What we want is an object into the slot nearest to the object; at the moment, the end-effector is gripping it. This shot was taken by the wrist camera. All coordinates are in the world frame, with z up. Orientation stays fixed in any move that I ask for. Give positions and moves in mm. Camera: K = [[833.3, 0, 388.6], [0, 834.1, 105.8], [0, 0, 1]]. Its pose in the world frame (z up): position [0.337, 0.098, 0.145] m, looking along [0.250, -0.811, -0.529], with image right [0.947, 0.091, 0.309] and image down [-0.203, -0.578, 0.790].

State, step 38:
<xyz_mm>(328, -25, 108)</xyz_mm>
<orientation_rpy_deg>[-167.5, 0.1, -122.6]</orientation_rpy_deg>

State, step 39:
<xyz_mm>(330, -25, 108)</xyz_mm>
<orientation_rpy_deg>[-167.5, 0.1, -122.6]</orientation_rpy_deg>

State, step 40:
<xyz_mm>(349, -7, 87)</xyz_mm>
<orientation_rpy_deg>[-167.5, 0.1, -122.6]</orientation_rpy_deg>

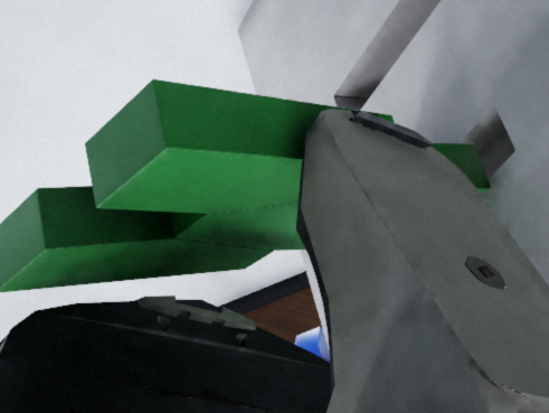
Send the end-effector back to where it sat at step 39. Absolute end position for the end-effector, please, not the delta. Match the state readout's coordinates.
(330, -25, 108)
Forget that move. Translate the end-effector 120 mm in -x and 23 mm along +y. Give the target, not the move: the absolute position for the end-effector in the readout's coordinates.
(229, 16, 87)
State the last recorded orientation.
[-167.5, 0.1, -122.6]
